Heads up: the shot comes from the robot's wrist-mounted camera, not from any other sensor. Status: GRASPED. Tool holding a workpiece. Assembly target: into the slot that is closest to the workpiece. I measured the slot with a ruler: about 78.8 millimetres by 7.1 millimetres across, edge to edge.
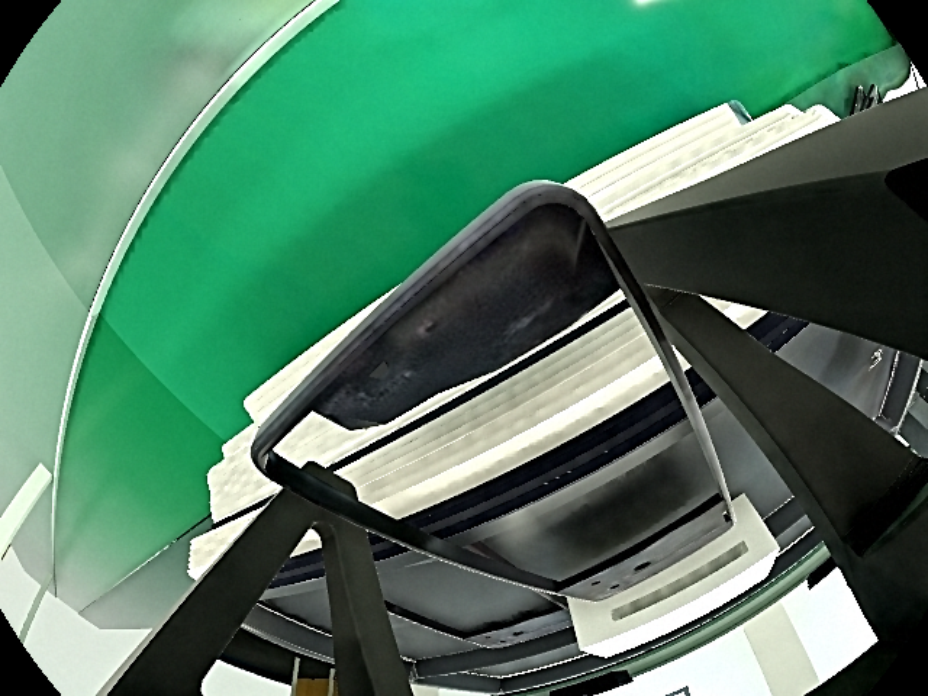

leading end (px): (664, 564)
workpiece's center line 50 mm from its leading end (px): (633, 544)
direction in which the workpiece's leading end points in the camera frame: [0.65, 0.60, 0.46]
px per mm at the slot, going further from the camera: 1.7
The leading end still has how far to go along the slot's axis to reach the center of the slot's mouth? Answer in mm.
Unclear when looking along the axis: about 4 to 26 mm. A look from the side would help.
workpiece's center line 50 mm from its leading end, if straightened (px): (648, 526)
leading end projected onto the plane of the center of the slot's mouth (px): (669, 575)
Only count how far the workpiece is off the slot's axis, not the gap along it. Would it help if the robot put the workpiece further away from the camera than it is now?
No
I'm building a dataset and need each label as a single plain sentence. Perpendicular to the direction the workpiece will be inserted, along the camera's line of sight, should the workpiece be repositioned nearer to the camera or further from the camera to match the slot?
It should be repositioned nearer to the camera.
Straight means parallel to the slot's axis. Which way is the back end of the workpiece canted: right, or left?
It's canted left.
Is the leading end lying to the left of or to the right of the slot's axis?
left
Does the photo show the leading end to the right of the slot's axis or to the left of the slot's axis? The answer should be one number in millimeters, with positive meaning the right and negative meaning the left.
-4.1
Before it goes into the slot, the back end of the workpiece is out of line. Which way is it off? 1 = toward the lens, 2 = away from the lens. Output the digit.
1
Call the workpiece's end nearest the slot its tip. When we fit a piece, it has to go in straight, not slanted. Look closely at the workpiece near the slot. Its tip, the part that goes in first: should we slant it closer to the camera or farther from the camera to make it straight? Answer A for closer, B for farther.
A
